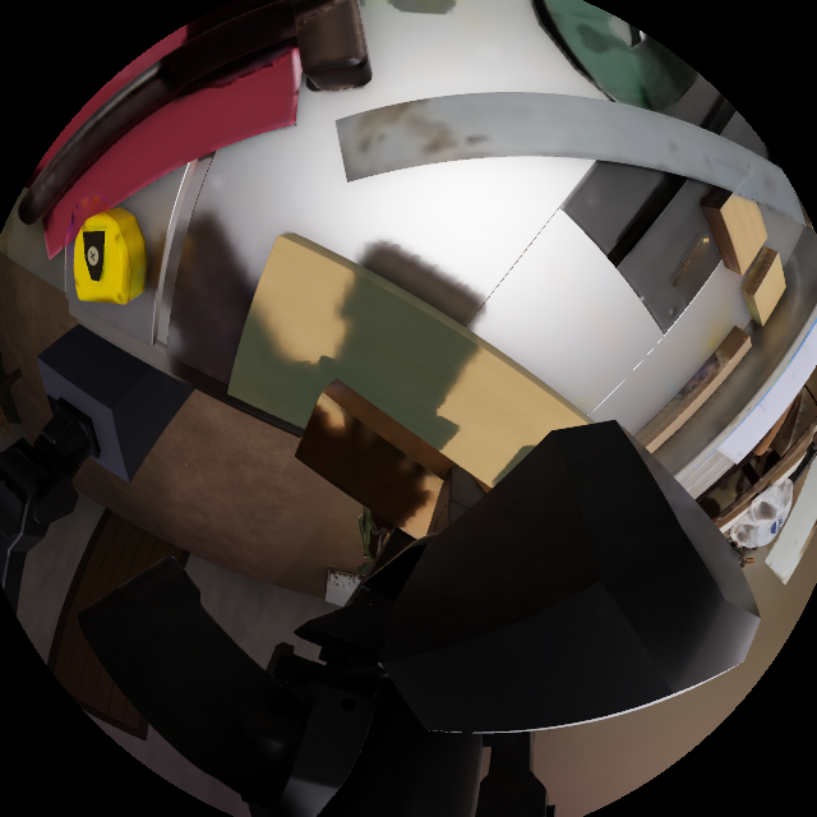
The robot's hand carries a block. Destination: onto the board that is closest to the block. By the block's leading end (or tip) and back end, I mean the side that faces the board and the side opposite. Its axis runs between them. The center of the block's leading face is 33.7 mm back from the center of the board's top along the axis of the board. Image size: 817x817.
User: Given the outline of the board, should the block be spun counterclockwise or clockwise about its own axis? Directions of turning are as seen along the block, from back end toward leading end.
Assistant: Clockwise

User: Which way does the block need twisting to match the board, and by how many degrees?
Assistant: Clockwise, 3°

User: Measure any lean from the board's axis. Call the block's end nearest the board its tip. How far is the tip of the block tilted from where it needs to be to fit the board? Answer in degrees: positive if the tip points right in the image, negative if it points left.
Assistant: +16°

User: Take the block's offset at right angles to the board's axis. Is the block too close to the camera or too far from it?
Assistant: Too close

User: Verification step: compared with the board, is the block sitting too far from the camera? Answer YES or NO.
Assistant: NO

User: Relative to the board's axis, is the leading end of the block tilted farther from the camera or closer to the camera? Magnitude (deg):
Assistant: 14 degrees farther
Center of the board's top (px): [444, 421]
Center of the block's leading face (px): [398, 462]
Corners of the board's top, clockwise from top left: [277, 233], [612, 440], [521, 512], [226, 394]
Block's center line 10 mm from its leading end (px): [391, 474]
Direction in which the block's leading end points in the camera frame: [0.28, -0.42, 0.86]
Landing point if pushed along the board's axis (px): [398, 417]
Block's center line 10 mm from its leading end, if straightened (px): [397, 478]
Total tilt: 21 degrees
